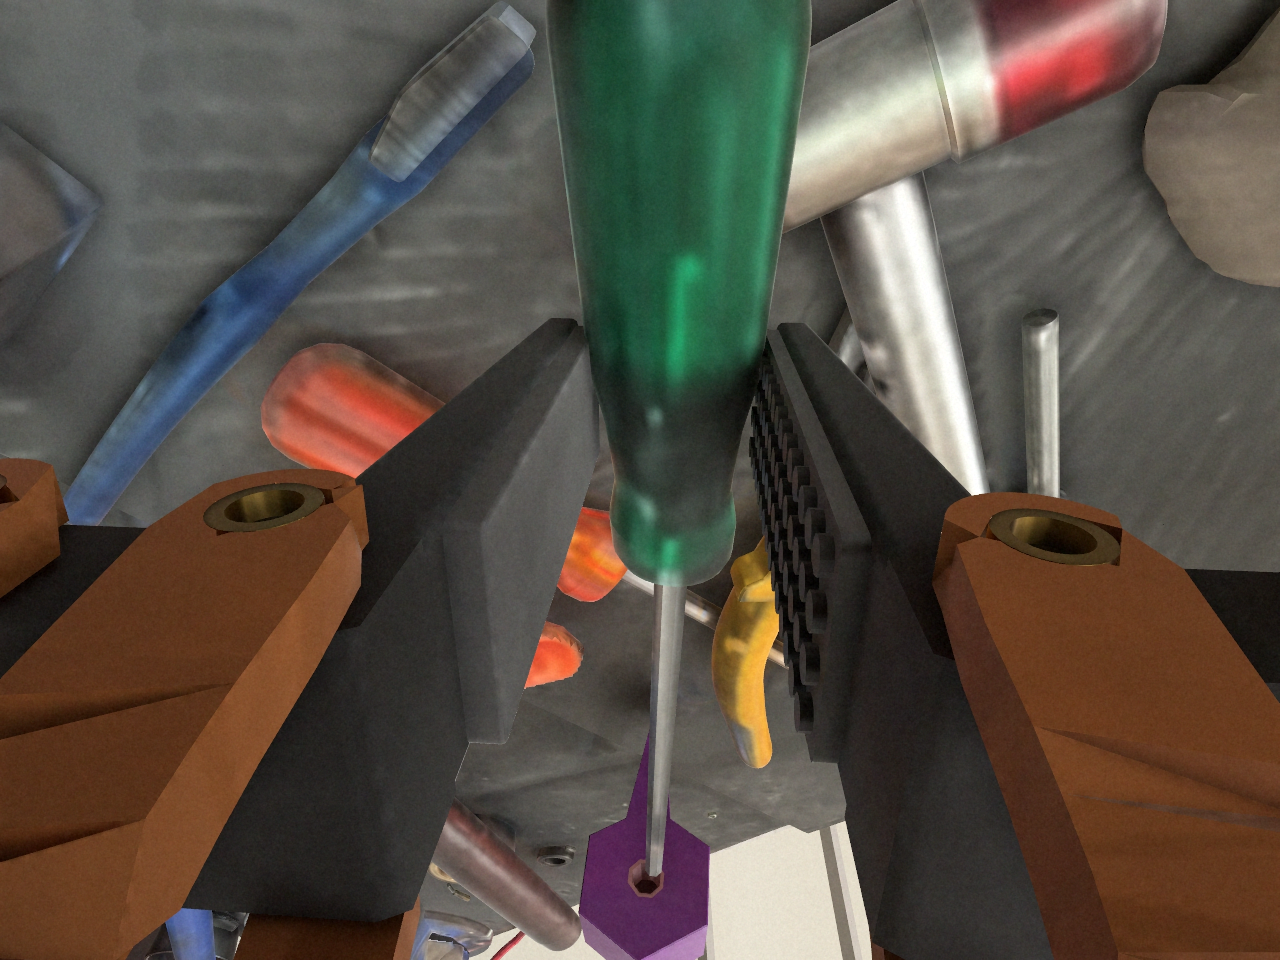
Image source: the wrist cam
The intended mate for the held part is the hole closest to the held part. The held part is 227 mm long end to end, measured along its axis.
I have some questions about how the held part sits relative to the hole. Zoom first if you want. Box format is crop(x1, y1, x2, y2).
crop(580, 810, 730, 960)
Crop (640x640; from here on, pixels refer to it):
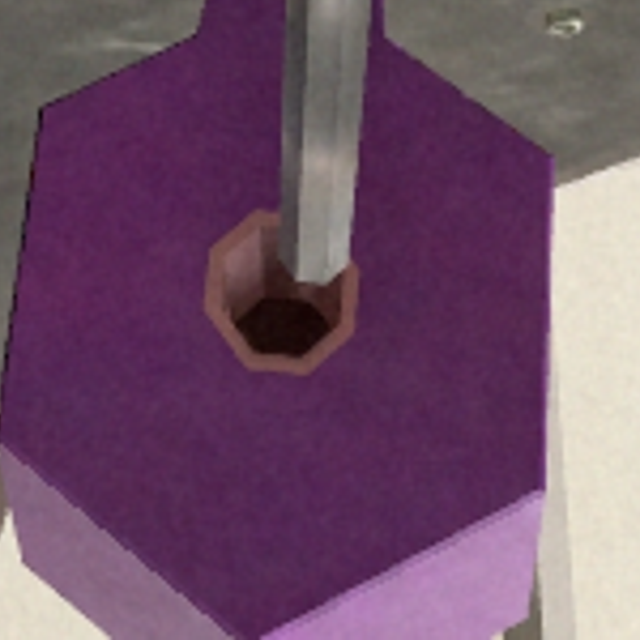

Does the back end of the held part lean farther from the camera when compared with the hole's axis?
Yes

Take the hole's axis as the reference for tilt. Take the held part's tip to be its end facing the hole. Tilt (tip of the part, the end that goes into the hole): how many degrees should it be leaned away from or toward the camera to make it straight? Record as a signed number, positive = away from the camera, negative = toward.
3°

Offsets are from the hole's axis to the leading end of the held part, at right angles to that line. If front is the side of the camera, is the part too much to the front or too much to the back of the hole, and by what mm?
Too much to the front, 4.8 mm.

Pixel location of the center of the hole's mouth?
(281, 290)

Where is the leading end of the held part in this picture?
(314, 250)

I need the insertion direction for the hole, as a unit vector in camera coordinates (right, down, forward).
[0.02, 0.73, 0.69]

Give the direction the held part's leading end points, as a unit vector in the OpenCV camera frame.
[0.01, 0.77, 0.64]

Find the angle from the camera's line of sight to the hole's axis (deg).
18°

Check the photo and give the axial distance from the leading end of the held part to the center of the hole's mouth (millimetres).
22.3 mm

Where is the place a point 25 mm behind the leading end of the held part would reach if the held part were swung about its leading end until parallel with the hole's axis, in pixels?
(312, 110)

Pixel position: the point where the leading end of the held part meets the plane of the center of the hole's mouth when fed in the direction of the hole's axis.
(315, 358)
